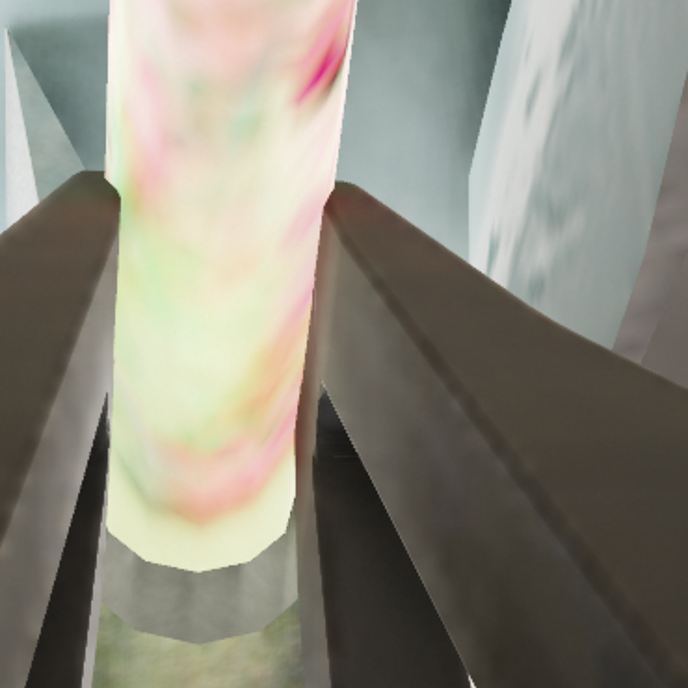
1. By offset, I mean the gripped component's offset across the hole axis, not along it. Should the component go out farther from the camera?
No
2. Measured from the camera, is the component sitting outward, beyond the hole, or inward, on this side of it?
Outward
